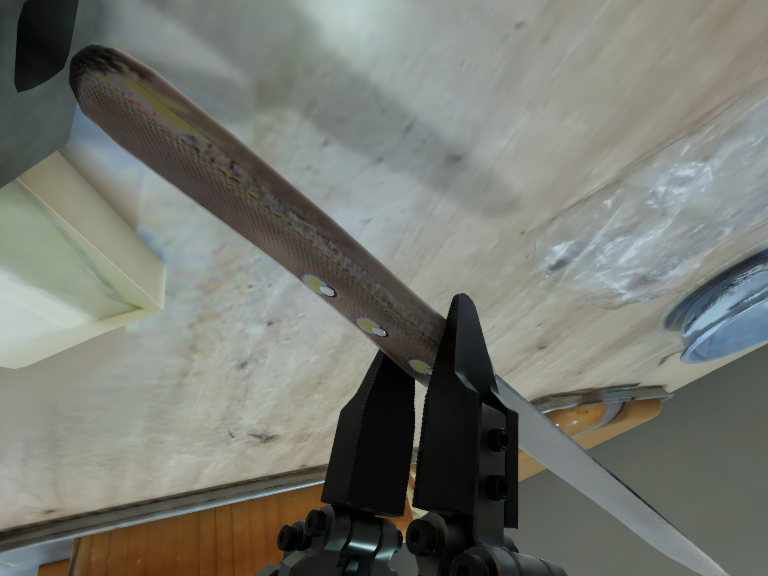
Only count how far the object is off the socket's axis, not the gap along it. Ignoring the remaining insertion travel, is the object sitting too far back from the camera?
Yes.
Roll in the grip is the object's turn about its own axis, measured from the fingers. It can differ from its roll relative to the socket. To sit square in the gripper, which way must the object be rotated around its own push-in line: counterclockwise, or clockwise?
It must be rotated clockwise, by 6 degrees.
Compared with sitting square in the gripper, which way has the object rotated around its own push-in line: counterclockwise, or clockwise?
It has rotated counterclockwise, by 6 degrees.
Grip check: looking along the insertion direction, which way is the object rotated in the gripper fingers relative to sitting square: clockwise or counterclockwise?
Counterclockwise
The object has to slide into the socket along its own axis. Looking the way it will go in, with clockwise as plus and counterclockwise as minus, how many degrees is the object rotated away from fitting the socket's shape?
-8°
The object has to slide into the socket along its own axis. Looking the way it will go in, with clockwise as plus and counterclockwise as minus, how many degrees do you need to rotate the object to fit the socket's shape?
+8°
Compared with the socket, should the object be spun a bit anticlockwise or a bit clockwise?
clockwise
